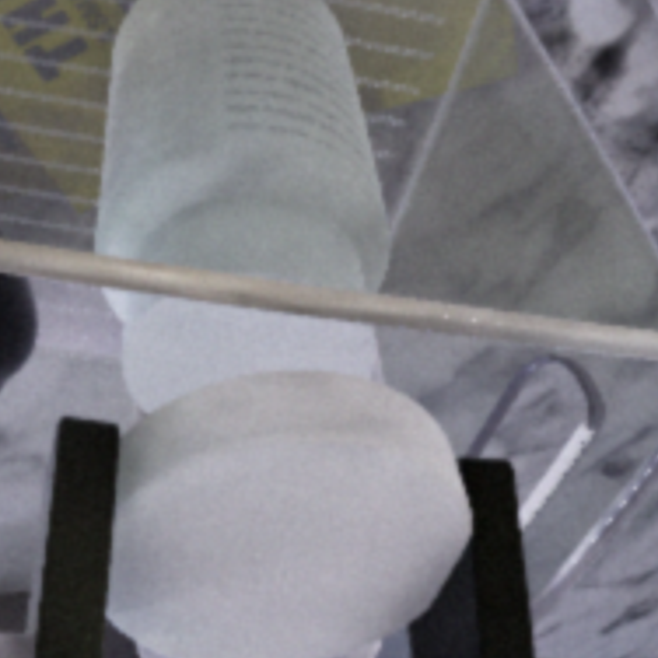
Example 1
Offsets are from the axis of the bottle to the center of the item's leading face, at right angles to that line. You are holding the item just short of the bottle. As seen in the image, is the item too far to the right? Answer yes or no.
Yes

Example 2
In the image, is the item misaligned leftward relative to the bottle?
No

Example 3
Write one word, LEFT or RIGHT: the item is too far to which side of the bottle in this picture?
RIGHT

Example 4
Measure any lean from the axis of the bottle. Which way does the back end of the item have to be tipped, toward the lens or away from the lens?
Away from the lens

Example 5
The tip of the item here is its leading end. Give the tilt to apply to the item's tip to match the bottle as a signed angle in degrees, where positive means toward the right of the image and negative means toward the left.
+3°

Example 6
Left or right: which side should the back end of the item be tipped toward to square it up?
Left

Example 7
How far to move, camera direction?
13.6 mm away from the camera.

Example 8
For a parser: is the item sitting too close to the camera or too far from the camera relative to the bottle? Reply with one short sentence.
It is too close to the camera.

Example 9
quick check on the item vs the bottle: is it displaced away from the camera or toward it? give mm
toward the camera, 13.6 mm
